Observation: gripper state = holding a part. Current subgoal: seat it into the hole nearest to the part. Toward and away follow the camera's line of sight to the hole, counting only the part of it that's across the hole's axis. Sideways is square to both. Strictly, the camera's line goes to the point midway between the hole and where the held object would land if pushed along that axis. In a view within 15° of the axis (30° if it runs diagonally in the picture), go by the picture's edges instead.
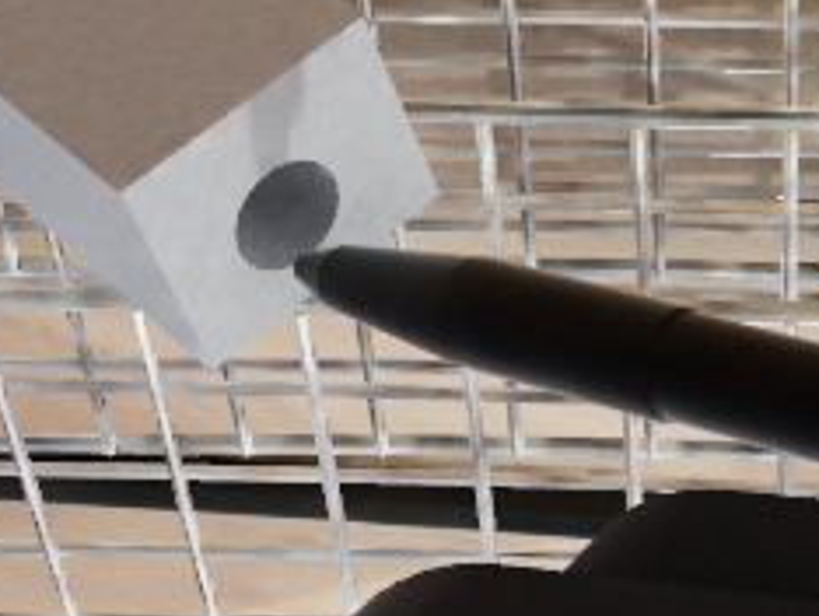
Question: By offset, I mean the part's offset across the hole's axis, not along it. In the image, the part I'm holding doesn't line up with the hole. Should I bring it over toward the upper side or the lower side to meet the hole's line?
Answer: upper

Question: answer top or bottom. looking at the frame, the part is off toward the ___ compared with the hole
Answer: bottom

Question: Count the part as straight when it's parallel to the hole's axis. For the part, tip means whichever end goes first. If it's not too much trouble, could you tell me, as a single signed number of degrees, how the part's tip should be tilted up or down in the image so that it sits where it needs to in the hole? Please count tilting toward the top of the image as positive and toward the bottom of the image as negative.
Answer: +15°

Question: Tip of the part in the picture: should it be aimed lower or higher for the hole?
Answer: higher
